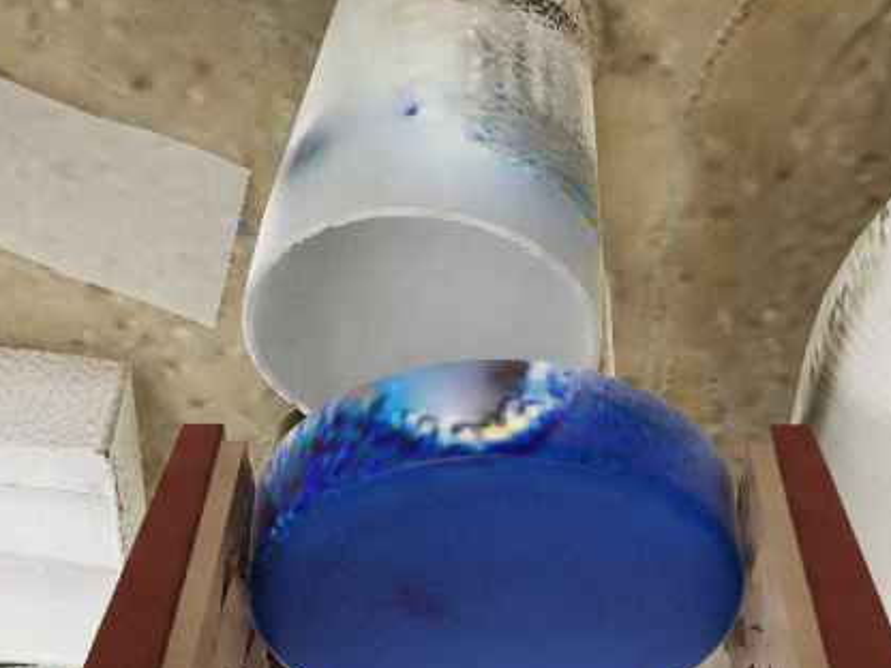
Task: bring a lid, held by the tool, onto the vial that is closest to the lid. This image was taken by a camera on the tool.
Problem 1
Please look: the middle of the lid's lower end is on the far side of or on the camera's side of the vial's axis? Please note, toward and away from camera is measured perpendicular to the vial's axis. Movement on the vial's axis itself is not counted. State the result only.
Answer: Camera's side

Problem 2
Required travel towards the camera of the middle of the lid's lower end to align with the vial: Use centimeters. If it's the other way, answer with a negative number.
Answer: -0.97

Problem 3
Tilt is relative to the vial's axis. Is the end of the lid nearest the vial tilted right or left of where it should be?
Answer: left

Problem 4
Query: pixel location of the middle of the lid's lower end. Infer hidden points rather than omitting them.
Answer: [494, 515]

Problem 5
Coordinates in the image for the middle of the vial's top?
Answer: [420, 342]

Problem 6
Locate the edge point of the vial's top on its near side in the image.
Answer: [430, 210]

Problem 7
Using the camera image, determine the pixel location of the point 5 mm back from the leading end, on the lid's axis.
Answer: [495, 564]

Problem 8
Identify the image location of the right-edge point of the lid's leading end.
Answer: [729, 524]

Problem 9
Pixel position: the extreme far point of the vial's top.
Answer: [412, 453]

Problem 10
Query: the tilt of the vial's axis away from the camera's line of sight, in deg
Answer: 48

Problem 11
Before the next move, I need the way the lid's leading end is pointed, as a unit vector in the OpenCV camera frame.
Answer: [-0.02, -0.71, 0.70]

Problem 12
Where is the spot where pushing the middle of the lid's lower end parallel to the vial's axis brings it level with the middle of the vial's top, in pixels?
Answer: [512, 284]

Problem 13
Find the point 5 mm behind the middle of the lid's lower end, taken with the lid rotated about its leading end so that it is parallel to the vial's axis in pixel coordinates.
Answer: [490, 565]
